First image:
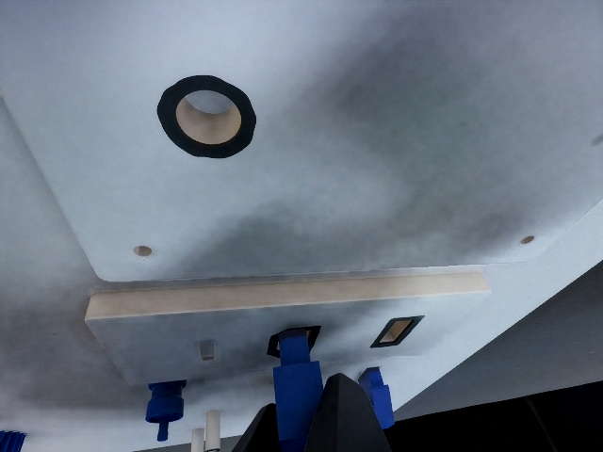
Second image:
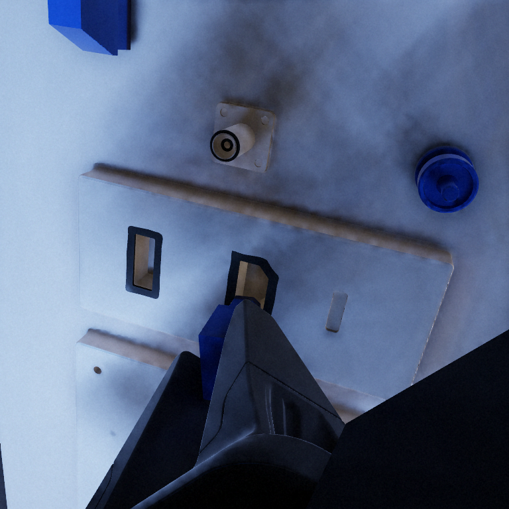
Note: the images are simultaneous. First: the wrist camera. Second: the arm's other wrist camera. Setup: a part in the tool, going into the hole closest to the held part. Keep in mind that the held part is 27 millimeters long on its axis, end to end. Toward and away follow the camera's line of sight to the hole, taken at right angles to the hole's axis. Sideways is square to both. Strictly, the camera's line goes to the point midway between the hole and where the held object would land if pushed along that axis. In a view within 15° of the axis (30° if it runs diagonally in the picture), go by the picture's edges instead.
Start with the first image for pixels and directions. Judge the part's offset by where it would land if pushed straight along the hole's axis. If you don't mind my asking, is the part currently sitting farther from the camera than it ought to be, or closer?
closer
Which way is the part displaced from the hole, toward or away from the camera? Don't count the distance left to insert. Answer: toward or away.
toward
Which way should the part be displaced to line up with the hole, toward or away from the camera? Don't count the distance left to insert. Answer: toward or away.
away
